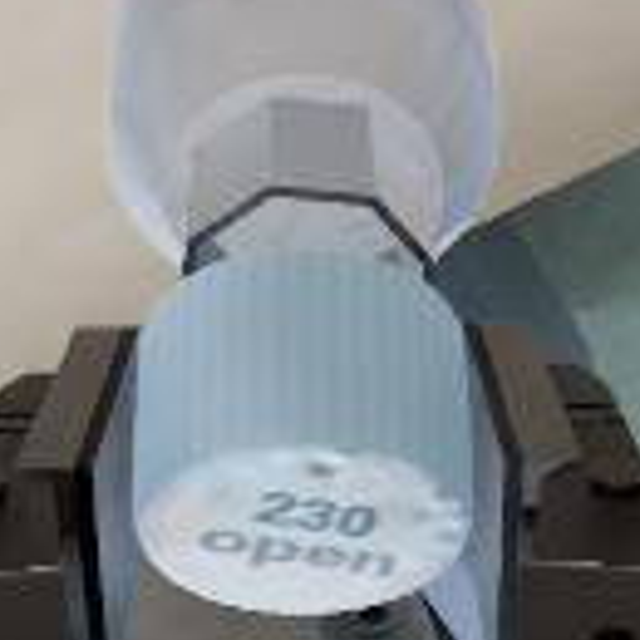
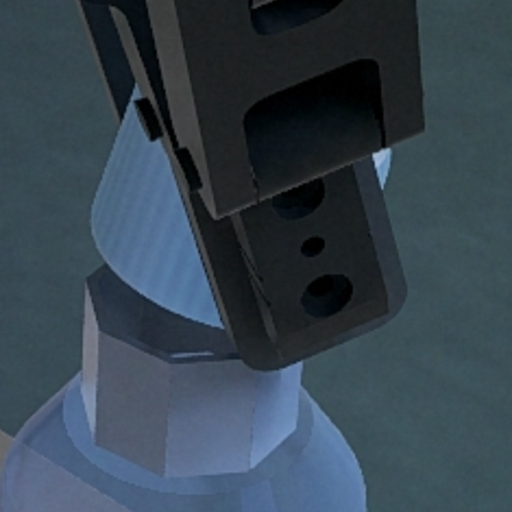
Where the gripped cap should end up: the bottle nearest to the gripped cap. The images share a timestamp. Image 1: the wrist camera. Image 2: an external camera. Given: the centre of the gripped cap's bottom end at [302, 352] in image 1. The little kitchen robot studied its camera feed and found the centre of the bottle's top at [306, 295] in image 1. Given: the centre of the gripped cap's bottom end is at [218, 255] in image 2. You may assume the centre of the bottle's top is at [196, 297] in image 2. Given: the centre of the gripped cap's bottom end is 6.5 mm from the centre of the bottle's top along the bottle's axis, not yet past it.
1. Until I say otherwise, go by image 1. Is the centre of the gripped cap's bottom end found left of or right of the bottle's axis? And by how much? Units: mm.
Left, 0.6 mm

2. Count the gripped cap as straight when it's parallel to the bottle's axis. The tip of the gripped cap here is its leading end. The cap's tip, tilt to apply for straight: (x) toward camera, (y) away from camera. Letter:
y

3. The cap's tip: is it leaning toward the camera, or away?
toward

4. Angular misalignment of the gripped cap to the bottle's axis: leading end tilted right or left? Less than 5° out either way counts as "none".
none

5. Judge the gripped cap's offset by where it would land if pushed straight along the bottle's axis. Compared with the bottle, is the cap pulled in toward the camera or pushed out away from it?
Pushed out

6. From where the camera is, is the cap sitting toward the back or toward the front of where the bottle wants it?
back
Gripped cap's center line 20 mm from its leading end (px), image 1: [302, 517]
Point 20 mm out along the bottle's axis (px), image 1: [309, 420]
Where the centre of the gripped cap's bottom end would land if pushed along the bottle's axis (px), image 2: [215, 296]
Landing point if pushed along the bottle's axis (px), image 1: [301, 314]

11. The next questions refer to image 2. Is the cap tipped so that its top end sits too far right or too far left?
right

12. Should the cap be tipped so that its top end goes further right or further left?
left

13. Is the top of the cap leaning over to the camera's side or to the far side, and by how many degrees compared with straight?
To the far side, 4 degrees.

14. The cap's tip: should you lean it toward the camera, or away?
away
